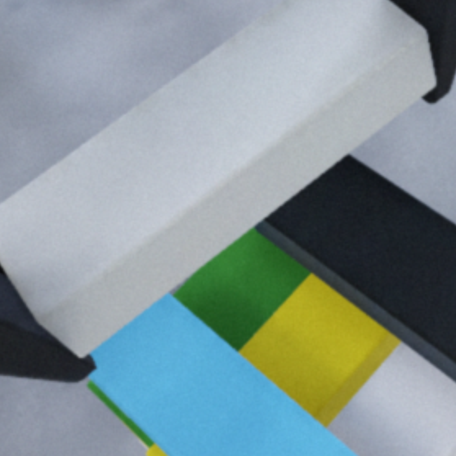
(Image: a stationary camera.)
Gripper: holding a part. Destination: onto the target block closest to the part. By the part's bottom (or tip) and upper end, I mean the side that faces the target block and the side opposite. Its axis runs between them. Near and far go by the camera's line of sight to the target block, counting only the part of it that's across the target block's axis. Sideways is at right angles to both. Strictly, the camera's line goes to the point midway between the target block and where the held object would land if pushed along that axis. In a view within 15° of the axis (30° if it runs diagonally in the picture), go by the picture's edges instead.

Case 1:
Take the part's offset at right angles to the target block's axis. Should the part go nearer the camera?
Yes
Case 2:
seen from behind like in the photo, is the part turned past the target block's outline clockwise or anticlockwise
clockwise
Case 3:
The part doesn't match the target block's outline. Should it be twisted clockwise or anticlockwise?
anticlockwise
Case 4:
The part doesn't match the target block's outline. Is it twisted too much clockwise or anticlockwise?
clockwise
